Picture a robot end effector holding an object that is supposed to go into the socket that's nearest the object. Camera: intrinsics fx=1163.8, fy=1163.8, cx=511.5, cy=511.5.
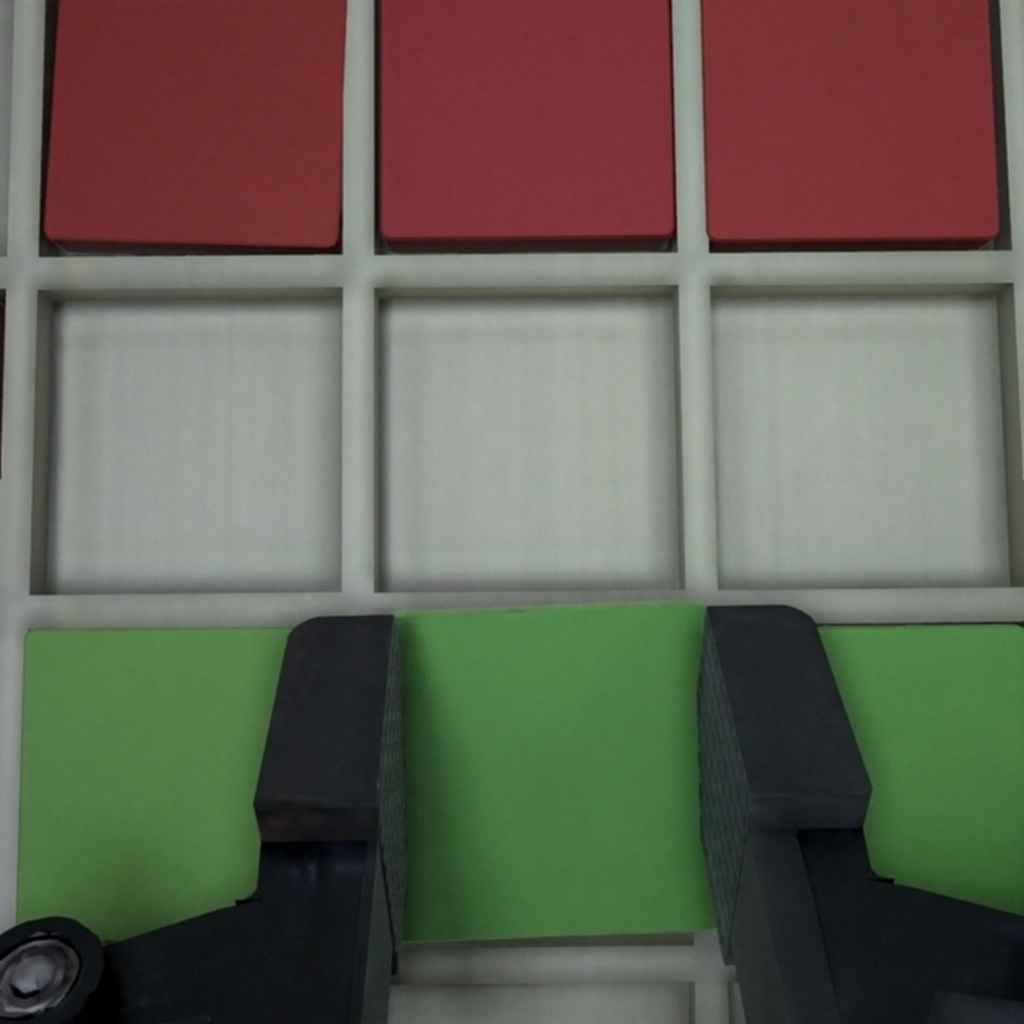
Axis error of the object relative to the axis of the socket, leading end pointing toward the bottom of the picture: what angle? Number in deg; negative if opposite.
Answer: -5.7
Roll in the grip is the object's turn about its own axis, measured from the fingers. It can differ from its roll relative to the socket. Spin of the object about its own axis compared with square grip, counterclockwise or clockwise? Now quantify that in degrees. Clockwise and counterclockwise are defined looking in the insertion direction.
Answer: 0.7 degrees counterclockwise
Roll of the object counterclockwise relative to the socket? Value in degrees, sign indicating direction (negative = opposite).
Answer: +1.7
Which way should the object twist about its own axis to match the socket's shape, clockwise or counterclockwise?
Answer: Clockwise
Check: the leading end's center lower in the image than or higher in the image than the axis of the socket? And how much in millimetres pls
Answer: 2 mm higher
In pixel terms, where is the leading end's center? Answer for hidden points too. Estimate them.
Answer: (549, 763)
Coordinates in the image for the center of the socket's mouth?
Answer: (531, 784)
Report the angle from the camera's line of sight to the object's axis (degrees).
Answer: 12.9
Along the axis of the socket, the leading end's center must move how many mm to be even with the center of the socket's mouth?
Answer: Hard to tell from nearly end-on: roughly 0 to 10 mm. A side view would settle it.
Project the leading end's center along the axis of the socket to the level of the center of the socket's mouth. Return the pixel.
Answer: (548, 758)
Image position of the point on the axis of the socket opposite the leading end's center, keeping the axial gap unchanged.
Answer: (532, 790)
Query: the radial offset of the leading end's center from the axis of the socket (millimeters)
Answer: 3
